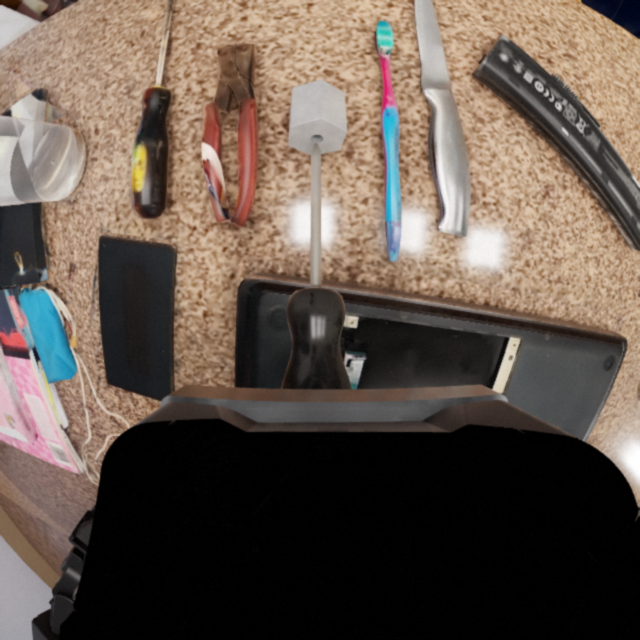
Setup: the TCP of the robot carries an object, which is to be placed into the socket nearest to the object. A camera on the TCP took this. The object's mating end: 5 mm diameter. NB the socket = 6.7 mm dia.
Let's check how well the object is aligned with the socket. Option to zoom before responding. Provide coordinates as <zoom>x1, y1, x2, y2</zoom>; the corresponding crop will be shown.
<zoom>260, 110, 360, 210</zoom>
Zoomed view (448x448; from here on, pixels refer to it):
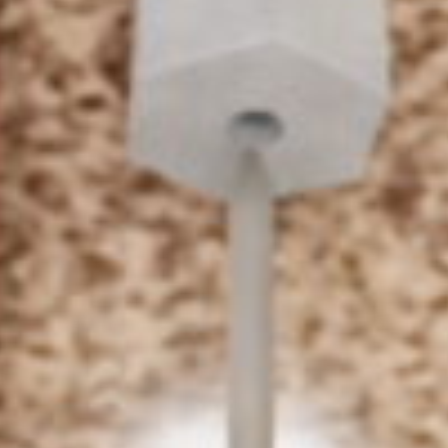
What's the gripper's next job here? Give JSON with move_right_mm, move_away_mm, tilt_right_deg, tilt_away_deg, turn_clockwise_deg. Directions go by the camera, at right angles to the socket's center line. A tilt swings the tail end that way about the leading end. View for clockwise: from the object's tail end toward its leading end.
{"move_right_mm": 0.5, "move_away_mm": -3.4, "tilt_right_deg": 0, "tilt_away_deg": -2, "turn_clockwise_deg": 0}
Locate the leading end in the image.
(250, 151)
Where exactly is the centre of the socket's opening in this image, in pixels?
(254, 128)
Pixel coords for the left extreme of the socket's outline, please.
(225, 128)
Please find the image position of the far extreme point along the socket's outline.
(254, 146)
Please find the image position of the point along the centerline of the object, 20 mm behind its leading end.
(251, 293)
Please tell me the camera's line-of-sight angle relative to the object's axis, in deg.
53
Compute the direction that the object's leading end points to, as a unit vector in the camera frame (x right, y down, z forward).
[-0.01, -1.00, 0.10]
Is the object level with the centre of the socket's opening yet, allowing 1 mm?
yes
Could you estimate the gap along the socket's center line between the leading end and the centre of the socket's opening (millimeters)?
0.7
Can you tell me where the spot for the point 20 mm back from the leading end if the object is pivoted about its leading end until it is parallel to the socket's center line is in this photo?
(251, 291)
